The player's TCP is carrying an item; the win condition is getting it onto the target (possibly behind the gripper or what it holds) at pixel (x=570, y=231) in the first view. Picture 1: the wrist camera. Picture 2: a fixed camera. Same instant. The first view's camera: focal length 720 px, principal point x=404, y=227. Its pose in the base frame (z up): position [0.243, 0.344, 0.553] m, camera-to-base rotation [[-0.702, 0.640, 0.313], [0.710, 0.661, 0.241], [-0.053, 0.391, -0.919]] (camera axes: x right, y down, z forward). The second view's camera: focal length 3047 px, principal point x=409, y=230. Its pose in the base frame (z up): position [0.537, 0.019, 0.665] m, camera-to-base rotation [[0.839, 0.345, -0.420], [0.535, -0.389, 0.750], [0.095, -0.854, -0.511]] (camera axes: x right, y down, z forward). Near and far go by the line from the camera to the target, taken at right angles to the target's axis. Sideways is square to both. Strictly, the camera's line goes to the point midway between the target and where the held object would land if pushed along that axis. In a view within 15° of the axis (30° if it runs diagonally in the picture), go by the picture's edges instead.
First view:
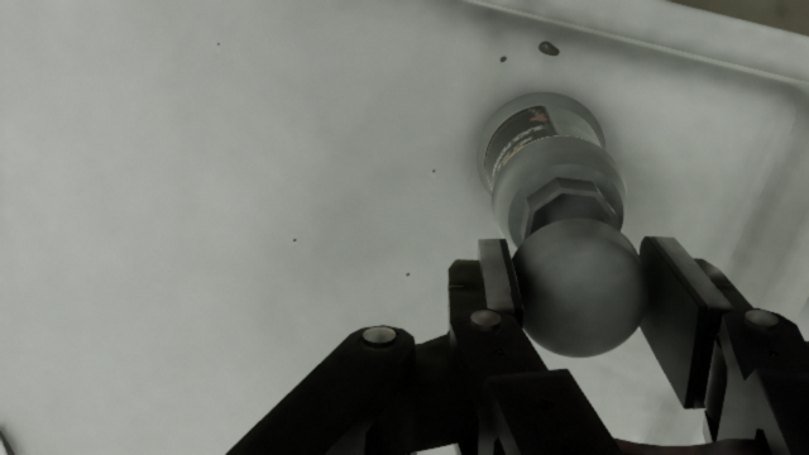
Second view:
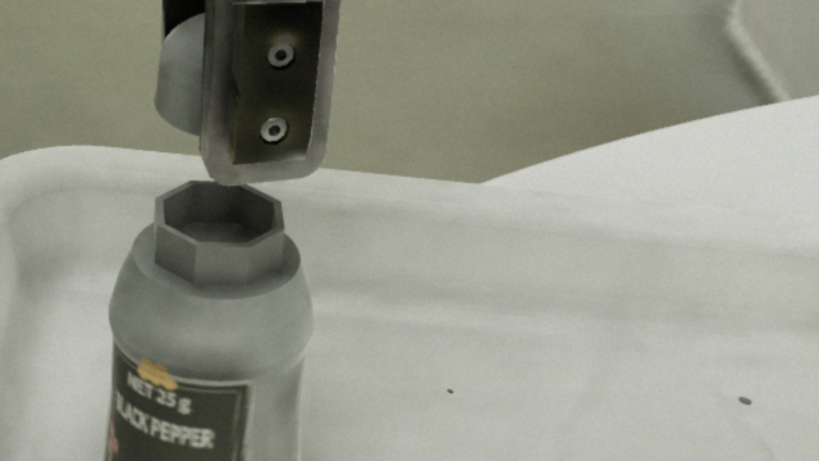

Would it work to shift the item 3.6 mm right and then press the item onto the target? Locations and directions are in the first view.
No. Tilt the item's back end 3° left and 4° away from the camera, pivoting on its leading end. Then make that move, and guide it straight on.
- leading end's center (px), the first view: x=573, y=282
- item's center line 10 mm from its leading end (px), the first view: x=582, y=300
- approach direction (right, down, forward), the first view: [0.05, -0.39, 0.92]
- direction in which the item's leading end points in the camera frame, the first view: [0.04, -0.32, 0.95]
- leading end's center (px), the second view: x=241, y=98
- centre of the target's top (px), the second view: x=219, y=213
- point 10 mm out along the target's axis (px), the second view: x=223, y=166
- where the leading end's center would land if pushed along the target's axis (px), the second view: x=232, y=221
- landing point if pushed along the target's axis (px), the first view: x=557, y=237
